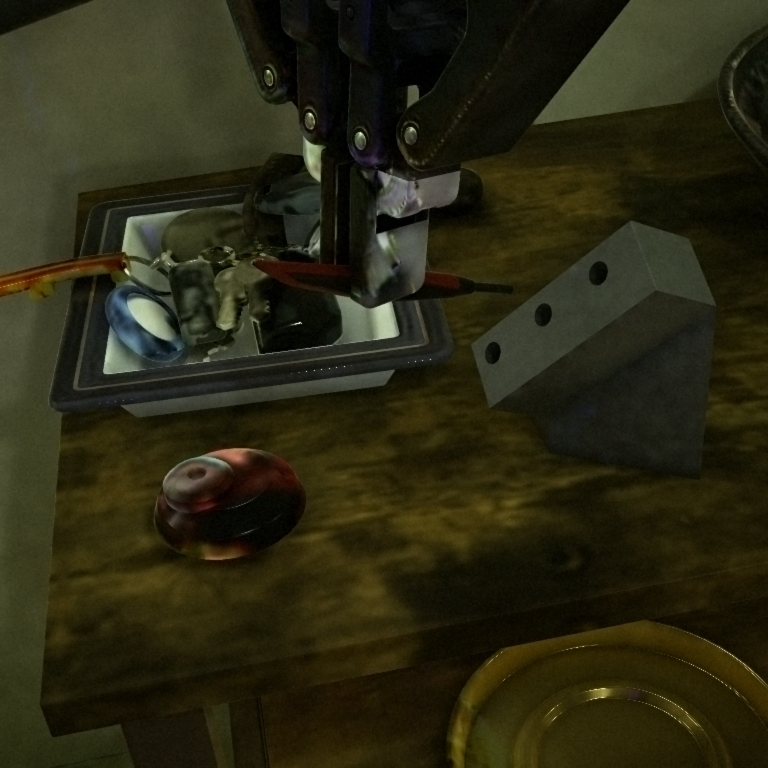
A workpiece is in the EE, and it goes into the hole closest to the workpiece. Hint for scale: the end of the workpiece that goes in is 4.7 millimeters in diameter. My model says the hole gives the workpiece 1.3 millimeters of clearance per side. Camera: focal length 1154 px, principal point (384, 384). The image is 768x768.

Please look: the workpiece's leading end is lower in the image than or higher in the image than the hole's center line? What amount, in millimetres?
higher, 5 mm

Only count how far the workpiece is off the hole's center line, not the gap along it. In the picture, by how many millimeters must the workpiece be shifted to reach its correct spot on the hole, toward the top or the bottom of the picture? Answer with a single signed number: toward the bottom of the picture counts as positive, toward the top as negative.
+5 mm

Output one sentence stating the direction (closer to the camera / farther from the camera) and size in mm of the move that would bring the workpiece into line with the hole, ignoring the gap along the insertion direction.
Move it 4 mm farther from the camera.

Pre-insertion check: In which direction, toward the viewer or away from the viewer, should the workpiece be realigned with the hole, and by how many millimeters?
Away from the viewer, 4 mm

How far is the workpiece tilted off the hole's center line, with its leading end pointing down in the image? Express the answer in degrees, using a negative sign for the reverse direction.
-6

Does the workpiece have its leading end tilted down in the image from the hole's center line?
no

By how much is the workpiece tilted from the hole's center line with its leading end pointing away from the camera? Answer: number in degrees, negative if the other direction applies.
4

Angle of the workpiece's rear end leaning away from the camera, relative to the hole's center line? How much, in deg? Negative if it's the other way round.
-4
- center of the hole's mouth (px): (543, 314)
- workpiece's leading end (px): (509, 289)
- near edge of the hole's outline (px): (551, 316)
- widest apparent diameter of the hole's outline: 23 px
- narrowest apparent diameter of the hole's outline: 17 px
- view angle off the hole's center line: 45°
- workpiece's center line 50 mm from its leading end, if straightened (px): (376, 258)
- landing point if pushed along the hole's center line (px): (557, 300)
